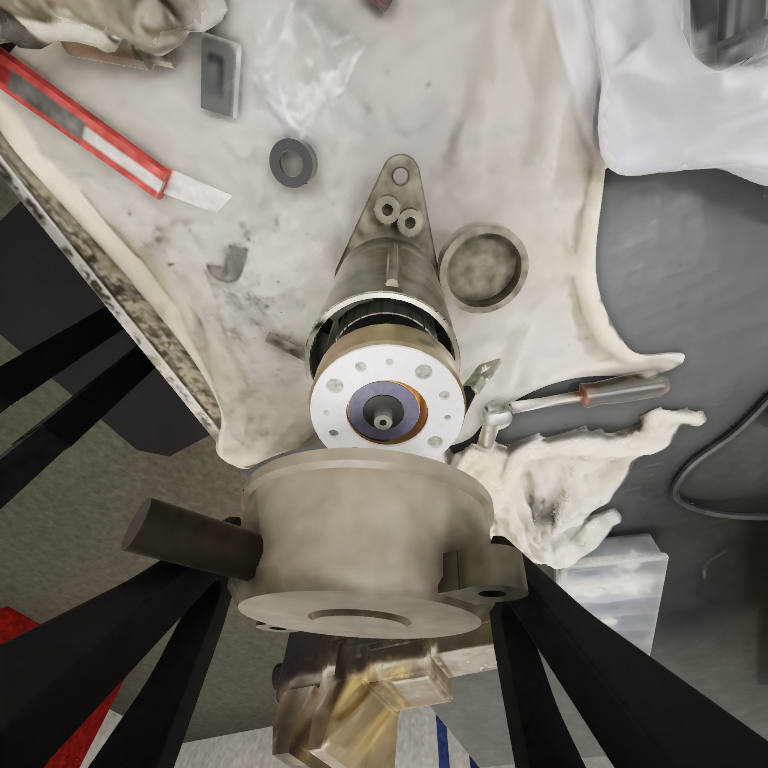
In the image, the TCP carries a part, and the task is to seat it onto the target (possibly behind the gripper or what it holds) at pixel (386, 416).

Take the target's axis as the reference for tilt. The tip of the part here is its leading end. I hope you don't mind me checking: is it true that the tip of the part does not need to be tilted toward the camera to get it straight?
Yes
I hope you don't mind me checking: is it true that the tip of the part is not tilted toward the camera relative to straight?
No
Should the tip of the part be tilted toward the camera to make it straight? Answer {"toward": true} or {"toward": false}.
{"toward": false}
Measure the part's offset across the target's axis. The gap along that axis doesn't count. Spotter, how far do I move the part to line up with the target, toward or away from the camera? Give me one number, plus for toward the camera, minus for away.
+10.4 mm
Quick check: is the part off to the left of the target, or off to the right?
It's off to the left.
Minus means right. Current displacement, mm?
3.8 mm
